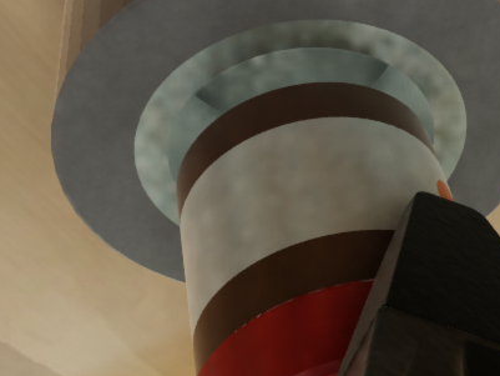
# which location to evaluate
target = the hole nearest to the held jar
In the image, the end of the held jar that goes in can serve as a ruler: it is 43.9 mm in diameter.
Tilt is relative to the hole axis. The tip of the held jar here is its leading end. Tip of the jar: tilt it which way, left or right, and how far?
4° to the right

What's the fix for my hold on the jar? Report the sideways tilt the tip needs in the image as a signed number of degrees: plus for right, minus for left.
4°

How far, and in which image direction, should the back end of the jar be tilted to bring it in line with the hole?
4° to the left
